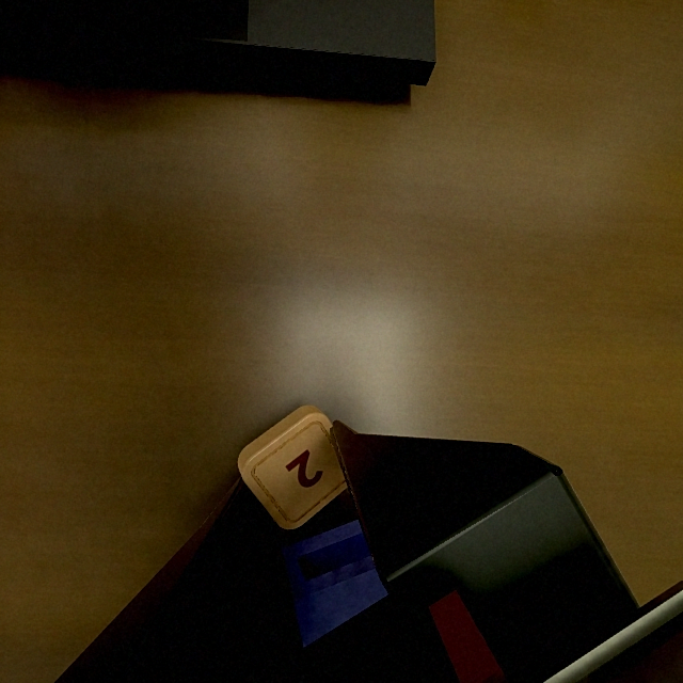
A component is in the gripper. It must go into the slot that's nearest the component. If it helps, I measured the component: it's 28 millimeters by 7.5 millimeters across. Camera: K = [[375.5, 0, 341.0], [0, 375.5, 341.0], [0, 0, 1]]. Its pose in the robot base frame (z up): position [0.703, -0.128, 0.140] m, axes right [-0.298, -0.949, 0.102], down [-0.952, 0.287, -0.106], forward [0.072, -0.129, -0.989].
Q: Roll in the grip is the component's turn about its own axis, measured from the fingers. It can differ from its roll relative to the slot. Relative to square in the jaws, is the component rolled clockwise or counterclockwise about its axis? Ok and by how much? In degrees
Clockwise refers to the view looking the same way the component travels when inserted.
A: 13° counterclockwise

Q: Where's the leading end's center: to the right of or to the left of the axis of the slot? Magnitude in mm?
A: 1.9 mm left

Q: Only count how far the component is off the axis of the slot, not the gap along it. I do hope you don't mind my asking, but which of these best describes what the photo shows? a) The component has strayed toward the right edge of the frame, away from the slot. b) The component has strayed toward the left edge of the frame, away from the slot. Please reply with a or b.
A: b

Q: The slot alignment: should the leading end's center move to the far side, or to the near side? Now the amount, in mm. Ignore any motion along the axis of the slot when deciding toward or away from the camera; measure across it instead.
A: 8.3 mm to the near side

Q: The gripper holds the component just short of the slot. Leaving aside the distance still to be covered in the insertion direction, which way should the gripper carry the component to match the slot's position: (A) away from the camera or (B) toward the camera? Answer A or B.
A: B

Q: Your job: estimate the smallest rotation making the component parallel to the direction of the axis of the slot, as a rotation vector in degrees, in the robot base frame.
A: [5, 2, -13]

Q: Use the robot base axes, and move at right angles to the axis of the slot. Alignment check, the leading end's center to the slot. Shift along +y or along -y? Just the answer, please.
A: -y

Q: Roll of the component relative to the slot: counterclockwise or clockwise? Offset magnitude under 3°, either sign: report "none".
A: counterclockwise

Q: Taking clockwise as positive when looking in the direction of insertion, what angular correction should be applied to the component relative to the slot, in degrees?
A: 13°

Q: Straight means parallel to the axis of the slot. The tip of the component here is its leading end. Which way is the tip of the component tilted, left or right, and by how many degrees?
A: Right, 14 degrees

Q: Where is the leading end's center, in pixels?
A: [322, 498]

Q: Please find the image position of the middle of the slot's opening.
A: [346, 551]

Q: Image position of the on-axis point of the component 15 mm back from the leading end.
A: [298, 464]

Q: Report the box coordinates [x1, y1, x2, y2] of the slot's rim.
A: [296, 523, 397, 583]

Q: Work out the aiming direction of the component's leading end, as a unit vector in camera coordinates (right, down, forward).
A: [0.45, 0.82, 0.35]

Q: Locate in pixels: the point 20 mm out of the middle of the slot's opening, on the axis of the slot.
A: [329, 497]

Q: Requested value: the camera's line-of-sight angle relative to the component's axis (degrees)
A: 52

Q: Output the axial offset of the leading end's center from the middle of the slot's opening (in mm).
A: 13.9

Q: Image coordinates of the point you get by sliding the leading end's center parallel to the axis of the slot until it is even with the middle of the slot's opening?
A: [333, 533]
